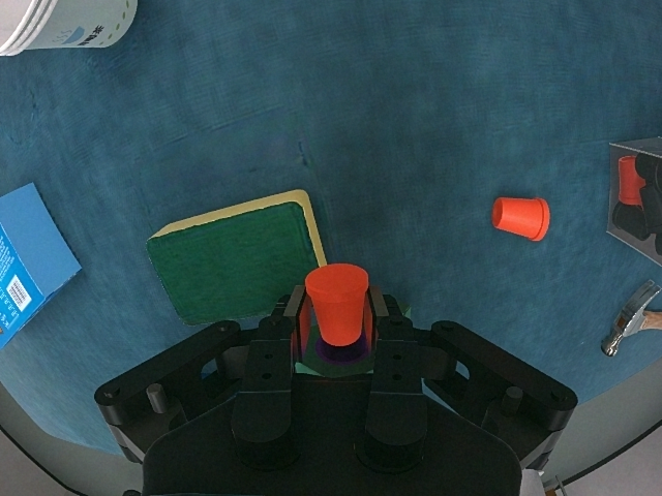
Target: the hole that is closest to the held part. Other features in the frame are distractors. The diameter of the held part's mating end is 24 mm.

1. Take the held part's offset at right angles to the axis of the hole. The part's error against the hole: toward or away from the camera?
Toward

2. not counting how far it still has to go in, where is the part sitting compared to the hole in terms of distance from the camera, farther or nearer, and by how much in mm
nearer, 11.1 mm
